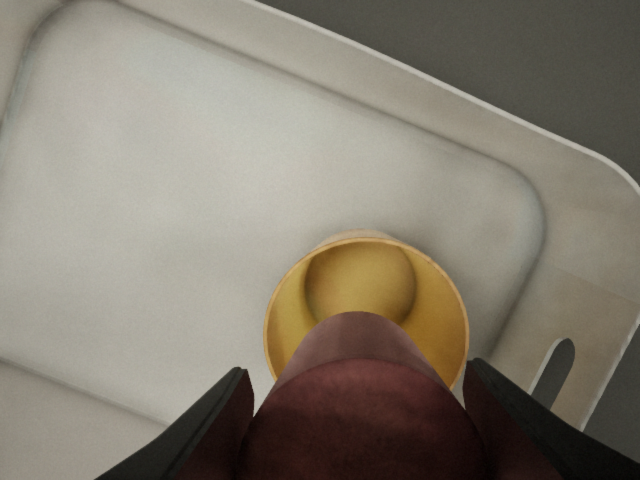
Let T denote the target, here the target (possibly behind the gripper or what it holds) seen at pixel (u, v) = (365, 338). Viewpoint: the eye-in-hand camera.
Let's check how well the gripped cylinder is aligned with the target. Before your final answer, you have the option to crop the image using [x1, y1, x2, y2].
[190, 120, 550, 480]
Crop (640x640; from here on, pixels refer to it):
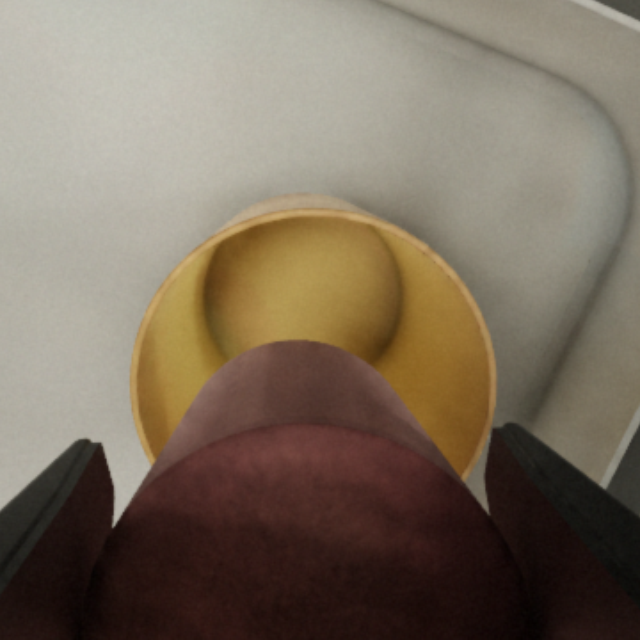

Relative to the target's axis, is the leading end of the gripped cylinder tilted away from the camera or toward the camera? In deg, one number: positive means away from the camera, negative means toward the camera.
13

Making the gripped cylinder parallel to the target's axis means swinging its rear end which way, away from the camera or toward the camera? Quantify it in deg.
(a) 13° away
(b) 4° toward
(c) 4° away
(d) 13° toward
a

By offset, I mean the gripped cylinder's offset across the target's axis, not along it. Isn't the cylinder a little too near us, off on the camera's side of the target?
No

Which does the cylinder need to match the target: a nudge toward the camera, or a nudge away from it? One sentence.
It needs a nudge toward the camera.

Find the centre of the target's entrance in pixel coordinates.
(312, 389)

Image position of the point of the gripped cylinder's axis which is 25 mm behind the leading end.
(298, 485)

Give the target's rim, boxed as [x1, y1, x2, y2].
[137, 217, 488, 551]

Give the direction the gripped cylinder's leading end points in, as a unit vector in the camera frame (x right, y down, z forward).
[0.05, 0.03, 1.00]

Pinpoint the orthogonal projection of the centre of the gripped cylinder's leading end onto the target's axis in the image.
(317, 438)

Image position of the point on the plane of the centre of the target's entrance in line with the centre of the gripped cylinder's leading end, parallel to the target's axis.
(294, 406)

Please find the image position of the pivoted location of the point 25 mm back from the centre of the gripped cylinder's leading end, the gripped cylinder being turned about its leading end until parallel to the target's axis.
(300, 518)
